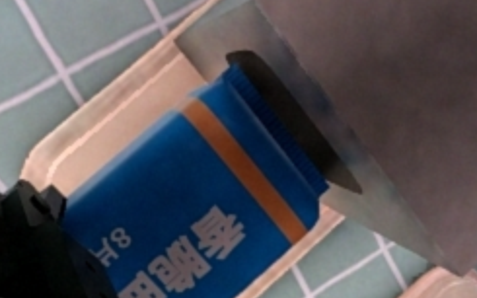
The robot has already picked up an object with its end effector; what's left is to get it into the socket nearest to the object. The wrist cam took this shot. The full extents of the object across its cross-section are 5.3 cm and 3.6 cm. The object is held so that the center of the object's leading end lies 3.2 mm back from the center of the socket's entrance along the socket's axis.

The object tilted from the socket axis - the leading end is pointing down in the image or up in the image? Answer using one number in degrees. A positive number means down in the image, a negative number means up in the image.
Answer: 1
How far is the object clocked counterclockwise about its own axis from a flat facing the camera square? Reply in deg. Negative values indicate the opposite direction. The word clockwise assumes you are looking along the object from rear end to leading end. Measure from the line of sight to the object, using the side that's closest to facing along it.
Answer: -16
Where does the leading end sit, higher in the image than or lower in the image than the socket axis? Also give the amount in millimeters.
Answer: 0 mm
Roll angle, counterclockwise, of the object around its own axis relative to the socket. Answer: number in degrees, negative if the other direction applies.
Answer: 1
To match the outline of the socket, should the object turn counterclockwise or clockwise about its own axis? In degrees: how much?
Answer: Clockwise, 1°
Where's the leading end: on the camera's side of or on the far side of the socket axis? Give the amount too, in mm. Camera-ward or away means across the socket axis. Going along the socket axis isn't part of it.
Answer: Unclear from this view: probably between 8 mm to the camera's side and 4 mm to the far side. I'd look again from closer, or from another side.
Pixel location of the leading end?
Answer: [284, 127]
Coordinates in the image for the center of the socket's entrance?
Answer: [290, 122]
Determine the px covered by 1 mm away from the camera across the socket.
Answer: 0.7
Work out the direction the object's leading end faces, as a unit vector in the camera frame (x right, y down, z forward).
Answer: [0.75, -0.66, 0.07]
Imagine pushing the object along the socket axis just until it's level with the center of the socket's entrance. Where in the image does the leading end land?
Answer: [292, 120]
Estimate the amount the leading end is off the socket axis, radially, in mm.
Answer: 3 mm
